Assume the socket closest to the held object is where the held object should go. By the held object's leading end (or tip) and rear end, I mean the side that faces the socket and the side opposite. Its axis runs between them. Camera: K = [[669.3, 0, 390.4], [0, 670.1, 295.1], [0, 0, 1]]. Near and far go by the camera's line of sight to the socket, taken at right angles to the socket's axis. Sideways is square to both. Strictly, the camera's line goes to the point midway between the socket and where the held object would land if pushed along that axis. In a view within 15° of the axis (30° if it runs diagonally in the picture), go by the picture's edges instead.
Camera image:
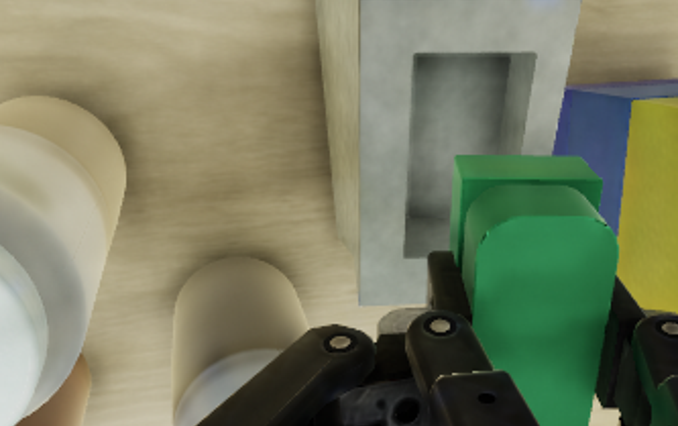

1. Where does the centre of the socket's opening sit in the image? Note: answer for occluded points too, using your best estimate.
(463, 165)
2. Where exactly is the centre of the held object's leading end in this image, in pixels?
(506, 273)
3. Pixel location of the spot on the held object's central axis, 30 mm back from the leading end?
(528, 330)
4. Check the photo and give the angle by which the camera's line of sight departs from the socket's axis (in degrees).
30°
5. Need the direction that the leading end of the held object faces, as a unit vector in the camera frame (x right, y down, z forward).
[-0.01, -0.45, 0.89]
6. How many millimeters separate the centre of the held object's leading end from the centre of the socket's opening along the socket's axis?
34.5 mm
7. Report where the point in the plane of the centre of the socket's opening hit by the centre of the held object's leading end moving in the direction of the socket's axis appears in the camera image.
(479, 205)
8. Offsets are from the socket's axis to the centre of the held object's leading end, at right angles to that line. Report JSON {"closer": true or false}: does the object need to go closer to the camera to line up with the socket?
{"closer": true}
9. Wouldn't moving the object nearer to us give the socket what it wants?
Yes
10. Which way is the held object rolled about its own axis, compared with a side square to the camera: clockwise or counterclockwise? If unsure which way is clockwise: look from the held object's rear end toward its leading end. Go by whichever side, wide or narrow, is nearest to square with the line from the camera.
Clockwise
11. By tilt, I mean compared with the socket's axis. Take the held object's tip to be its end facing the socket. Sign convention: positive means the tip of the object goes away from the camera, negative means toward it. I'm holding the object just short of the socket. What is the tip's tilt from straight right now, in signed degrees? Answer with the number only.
13
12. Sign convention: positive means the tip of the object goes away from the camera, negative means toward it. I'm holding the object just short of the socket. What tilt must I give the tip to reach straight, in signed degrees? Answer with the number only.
-13
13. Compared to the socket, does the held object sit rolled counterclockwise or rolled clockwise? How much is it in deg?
0°
